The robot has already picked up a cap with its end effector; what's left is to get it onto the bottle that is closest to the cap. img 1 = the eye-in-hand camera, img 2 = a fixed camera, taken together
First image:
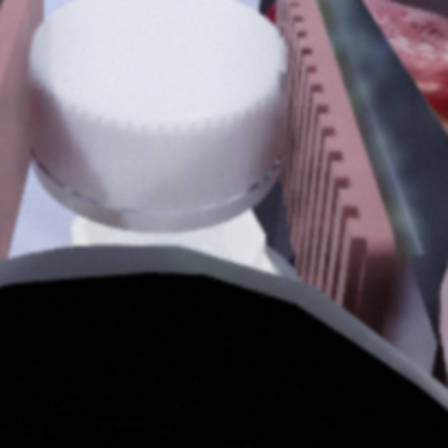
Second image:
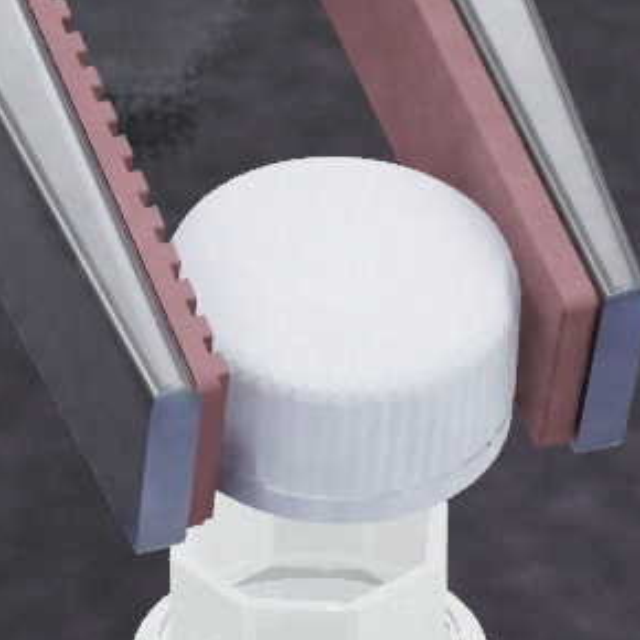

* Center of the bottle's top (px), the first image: (167, 231)
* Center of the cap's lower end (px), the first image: (154, 148)
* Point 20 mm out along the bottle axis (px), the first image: (169, 125)
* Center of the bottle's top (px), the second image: (308, 529)
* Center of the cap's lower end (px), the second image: (333, 398)
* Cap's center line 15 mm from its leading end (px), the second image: (341, 268)
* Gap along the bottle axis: 1.4 cm
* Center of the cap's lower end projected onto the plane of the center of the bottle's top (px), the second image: (333, 535)
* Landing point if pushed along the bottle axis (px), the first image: (154, 221)

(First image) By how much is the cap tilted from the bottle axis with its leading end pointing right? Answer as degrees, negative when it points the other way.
-1

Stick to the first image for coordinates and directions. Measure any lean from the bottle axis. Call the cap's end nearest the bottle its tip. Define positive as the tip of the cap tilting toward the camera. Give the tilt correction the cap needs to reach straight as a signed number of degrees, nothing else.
-10

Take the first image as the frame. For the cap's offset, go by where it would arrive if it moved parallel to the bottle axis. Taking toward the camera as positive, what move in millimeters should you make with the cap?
2 mm

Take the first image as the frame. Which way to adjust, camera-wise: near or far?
Near.

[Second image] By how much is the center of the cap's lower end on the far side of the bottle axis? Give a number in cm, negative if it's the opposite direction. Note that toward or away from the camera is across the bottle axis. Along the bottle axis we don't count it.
-0.1

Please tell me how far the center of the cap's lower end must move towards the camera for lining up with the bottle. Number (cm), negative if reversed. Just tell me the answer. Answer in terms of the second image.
-0.1
